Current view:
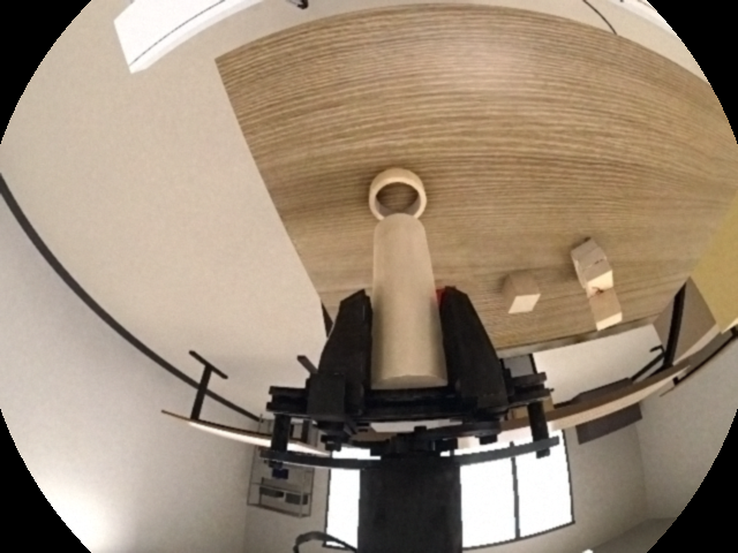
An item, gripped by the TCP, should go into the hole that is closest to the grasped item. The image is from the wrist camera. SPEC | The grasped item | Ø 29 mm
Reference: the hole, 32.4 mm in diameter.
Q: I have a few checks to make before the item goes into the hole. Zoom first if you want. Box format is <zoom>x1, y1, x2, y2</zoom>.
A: <zoom>210, 90, 570, 450</zoom>
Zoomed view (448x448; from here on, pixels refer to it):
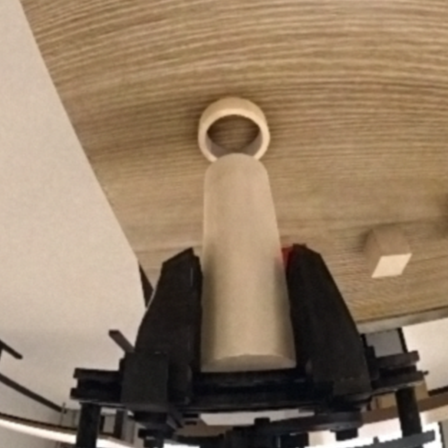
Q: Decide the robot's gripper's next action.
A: Move the item 5.4 mm away from the camera. Then slide it straight in.
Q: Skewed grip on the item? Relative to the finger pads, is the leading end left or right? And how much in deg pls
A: 0°
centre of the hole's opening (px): (234, 139)
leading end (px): (236, 179)
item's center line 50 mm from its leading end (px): (242, 265)
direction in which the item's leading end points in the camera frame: [0.03, -0.73, 0.68]
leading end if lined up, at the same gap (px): (237, 187)
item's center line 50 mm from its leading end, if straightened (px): (241, 266)
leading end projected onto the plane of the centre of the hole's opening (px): (232, 131)
